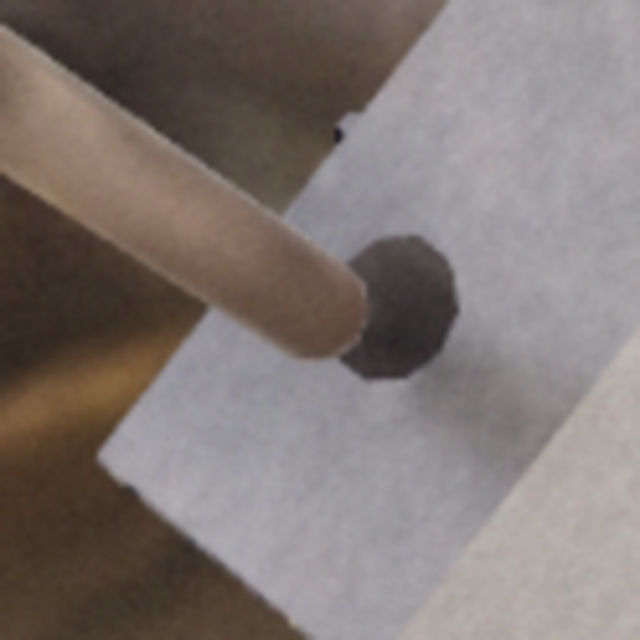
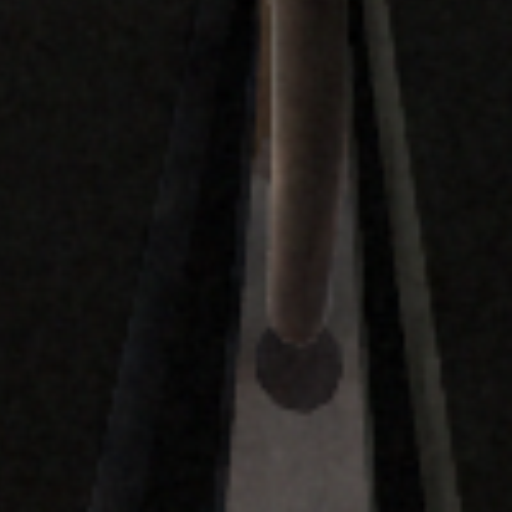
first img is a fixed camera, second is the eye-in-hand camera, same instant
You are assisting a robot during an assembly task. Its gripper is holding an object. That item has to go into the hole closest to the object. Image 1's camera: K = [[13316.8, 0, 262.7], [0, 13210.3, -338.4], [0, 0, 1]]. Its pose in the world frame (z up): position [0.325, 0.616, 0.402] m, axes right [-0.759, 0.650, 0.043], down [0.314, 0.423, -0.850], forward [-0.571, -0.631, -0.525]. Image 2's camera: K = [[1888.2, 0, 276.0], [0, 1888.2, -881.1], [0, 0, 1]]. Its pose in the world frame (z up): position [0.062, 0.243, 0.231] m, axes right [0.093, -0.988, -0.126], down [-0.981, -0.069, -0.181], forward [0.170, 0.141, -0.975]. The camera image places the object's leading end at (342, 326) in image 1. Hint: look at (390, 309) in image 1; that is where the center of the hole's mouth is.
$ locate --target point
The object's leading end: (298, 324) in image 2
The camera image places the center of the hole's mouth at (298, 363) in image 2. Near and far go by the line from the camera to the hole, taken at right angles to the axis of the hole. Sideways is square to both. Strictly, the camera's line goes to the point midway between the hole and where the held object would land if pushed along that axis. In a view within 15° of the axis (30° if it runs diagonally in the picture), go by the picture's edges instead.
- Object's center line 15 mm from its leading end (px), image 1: (166, 212)
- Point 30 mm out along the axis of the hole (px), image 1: (48, 67)
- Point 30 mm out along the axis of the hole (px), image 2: (290, 181)
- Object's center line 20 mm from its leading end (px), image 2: (297, 199)
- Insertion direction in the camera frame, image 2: [0.03, 0.82, 0.58]
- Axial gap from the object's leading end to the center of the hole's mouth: 2.5 mm
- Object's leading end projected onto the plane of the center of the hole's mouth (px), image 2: (299, 337)
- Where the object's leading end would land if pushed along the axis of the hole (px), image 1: (369, 345)

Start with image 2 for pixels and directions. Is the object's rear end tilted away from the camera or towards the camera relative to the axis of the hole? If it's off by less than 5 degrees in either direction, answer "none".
none

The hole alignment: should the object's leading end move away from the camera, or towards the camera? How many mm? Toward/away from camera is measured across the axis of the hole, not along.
1.9 mm towards

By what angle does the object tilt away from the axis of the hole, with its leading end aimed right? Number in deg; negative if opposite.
-0.7
